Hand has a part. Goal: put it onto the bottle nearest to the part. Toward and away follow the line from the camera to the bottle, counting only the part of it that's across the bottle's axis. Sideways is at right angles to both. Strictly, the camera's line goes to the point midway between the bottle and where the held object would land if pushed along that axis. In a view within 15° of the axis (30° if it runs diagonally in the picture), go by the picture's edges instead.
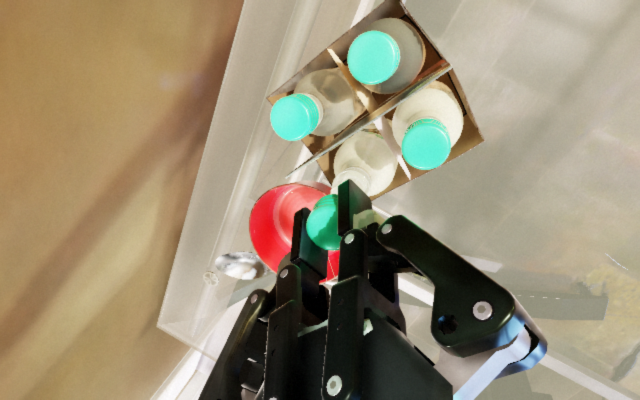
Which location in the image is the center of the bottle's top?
(345, 198)

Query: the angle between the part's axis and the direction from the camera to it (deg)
29

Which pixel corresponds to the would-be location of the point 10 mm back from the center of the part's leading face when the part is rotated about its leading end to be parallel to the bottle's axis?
(331, 222)

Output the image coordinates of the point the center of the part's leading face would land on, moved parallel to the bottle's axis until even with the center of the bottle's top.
(345, 198)

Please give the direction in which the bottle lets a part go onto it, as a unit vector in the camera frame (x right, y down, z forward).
[0.28, -0.37, 0.89]

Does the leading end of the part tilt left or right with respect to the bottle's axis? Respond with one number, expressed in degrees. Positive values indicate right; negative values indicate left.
-4

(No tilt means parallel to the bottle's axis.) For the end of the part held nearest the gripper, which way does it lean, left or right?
right

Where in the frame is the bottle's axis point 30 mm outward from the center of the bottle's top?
(333, 219)

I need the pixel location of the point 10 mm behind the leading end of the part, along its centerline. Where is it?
(332, 223)

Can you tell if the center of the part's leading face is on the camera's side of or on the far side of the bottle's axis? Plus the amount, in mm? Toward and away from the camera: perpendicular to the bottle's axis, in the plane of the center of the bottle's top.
0.3 mm to the camera's side

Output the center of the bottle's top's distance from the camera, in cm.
21.2 cm

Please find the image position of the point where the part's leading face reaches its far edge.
(326, 231)

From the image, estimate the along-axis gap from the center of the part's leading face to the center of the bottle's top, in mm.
24.5

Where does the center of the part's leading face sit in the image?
(336, 214)

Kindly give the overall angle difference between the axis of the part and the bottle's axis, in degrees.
4
